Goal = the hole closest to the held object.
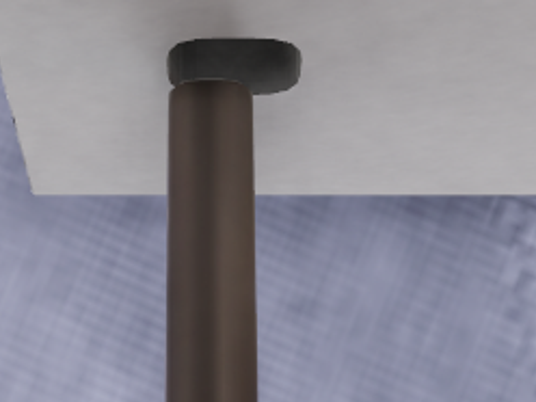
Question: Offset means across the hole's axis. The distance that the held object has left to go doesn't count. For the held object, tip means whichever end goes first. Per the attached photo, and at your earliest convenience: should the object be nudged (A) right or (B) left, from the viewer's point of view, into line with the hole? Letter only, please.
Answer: A
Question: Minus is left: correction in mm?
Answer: 1.8 mm
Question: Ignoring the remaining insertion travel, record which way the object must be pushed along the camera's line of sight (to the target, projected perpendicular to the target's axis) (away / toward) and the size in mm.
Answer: Toward, 1.9 mm
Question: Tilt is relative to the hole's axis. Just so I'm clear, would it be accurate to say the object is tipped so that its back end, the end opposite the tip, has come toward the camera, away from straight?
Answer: Yes
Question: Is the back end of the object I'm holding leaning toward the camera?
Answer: Yes.
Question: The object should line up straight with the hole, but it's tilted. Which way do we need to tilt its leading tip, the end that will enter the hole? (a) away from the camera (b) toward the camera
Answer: b
